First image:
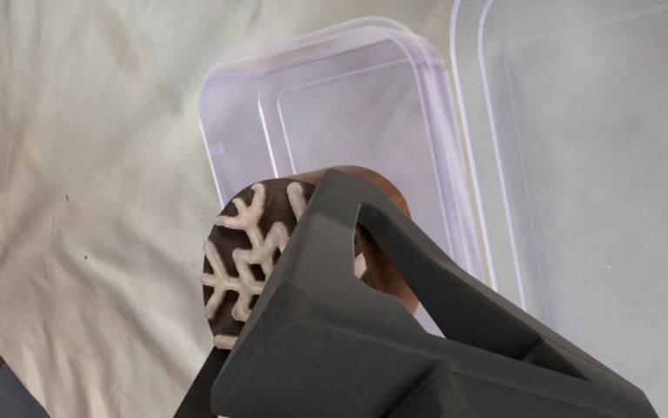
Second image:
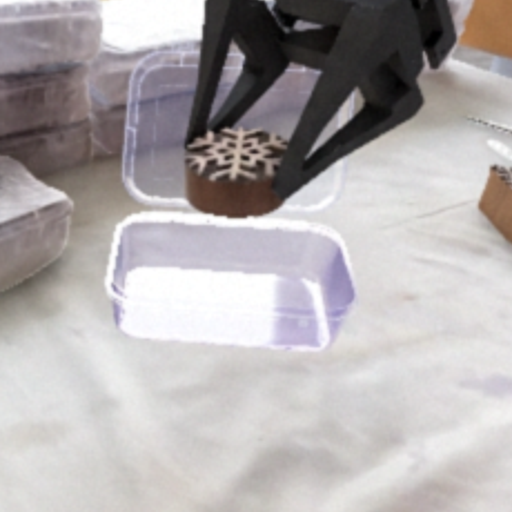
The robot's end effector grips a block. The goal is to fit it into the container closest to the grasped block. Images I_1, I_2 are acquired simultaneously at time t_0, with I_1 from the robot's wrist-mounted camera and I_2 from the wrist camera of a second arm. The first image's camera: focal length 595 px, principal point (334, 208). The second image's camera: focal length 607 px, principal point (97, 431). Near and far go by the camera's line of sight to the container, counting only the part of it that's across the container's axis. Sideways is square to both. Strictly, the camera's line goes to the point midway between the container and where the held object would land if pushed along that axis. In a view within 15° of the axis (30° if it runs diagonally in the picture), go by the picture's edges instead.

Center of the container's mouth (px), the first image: (328, 243)
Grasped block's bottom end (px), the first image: (338, 264)
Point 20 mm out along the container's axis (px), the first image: (296, 264)
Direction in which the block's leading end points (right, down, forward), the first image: [0.57, -0.15, 0.81]
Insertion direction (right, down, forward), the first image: [0.50, -0.28, 0.82]
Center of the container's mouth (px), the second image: (230, 256)
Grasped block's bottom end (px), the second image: (234, 193)
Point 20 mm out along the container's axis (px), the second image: (236, 224)
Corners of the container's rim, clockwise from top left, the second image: (124, 212), (336, 225), (360, 311), (109, 293)
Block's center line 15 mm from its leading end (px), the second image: (235, 167)
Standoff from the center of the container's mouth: 27.4 mm
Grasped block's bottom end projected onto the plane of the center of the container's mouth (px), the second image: (226, 237)
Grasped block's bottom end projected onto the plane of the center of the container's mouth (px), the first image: (380, 234)

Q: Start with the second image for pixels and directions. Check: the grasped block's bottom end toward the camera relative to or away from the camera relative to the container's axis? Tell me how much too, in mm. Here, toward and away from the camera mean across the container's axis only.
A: 20.6 mm away

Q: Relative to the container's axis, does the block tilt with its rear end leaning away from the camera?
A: No

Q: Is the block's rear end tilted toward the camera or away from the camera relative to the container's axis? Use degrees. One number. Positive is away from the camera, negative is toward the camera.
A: -4

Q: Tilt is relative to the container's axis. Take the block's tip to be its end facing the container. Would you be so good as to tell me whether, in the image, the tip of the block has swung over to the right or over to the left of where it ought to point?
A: It has swung 8° over to the right.

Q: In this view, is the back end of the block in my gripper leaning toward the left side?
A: Yes

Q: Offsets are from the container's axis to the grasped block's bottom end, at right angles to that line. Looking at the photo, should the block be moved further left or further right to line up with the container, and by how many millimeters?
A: Further right, 4.3 mm

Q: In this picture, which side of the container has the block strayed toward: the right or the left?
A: It has strayed toward the left.
